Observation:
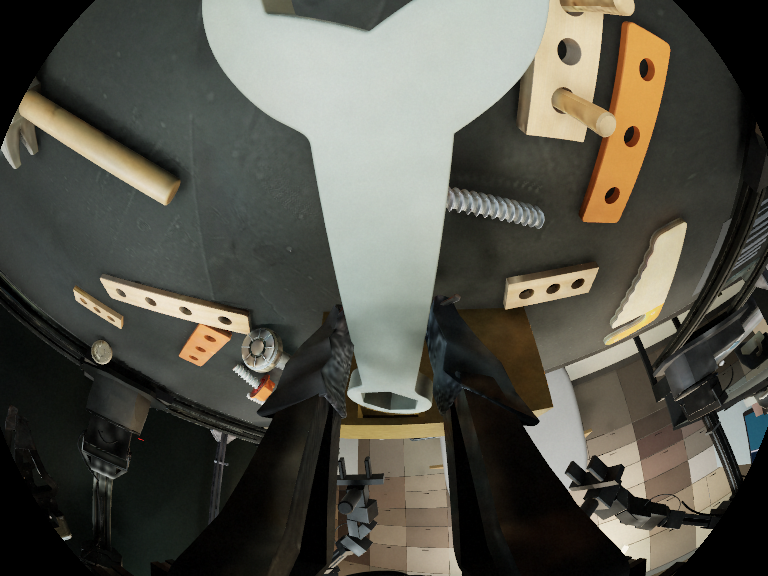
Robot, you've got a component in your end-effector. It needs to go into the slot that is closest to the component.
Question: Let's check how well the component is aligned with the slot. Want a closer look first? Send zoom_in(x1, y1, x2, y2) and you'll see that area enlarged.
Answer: zoom_in(190, 150, 520, 480)
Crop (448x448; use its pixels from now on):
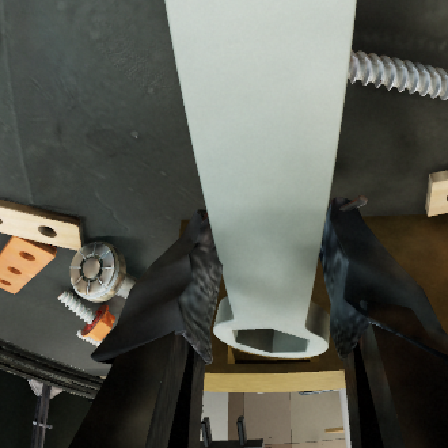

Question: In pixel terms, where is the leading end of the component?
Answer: [273, 344]

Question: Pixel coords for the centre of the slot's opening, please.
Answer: [273, 351]

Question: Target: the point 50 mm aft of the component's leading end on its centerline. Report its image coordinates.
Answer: [270, 288]

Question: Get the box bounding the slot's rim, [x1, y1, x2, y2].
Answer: [227, 338, 319, 363]

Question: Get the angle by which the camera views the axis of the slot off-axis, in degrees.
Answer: 15°

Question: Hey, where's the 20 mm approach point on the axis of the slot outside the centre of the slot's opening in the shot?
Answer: [274, 338]

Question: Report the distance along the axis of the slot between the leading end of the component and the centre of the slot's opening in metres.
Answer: 0.0194 m

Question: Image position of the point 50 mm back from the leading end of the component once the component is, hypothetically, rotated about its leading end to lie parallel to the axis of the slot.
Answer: [275, 289]

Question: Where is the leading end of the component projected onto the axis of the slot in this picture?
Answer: [274, 338]

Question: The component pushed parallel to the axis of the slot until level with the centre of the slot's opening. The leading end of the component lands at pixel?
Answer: [272, 357]

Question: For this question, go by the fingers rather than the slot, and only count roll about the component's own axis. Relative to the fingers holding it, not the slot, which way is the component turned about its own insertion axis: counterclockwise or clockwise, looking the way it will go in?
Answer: Clockwise

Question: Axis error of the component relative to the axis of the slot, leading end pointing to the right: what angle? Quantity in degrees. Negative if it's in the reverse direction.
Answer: 1

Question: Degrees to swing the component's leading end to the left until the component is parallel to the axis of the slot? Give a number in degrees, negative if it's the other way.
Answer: 1

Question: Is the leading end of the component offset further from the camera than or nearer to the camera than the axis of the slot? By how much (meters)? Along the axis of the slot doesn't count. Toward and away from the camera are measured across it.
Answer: nearer, 0.0024 m

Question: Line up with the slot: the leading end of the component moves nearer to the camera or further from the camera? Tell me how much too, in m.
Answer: further, 0.0024 m

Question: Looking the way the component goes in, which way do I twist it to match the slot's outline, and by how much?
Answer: Counterclockwise, 10°

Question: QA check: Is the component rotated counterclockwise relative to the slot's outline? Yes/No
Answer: No

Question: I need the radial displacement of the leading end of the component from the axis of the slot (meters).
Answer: 0.0024 m
